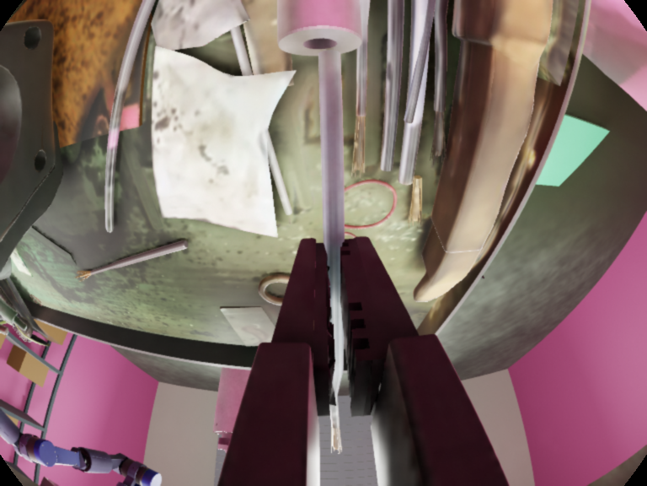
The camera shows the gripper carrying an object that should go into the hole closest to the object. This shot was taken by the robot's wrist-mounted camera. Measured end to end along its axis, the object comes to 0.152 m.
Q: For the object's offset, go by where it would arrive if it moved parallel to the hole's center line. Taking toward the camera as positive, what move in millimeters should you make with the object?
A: 2 mm
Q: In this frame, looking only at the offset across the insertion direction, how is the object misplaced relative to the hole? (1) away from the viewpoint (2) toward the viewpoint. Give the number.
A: 1
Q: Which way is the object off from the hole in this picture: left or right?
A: right
